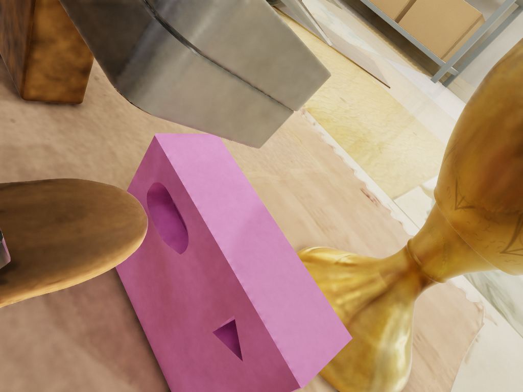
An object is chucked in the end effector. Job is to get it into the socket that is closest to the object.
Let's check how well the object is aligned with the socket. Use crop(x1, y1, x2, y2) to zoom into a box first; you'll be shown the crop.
crop(0, 90, 250, 340)
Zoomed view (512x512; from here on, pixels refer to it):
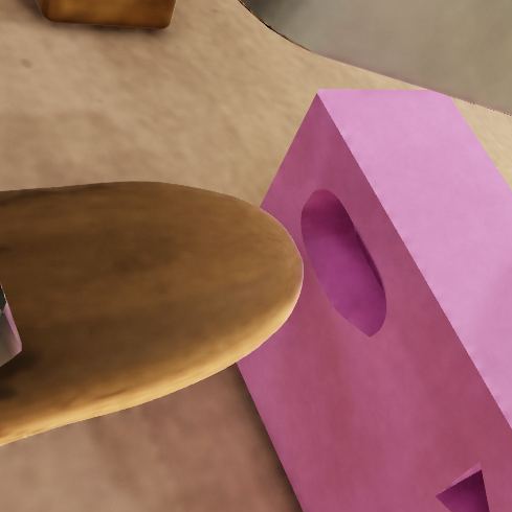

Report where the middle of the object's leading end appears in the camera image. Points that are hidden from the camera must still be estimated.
(294, 255)

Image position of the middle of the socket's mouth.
(341, 263)

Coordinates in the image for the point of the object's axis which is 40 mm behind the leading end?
(46, 305)

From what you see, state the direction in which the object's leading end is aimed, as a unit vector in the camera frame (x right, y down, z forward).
[0.66, -0.14, 0.74]

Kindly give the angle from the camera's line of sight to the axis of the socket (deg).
58 degrees

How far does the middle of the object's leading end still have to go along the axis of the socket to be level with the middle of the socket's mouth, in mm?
9.1 mm

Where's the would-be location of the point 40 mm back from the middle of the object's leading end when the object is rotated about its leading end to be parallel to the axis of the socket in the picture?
(45, 302)

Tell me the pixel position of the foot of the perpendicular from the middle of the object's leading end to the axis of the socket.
(299, 272)

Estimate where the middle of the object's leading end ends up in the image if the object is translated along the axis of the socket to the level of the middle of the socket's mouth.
(336, 247)

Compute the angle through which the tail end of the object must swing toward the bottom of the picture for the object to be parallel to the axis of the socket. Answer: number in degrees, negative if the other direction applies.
-1
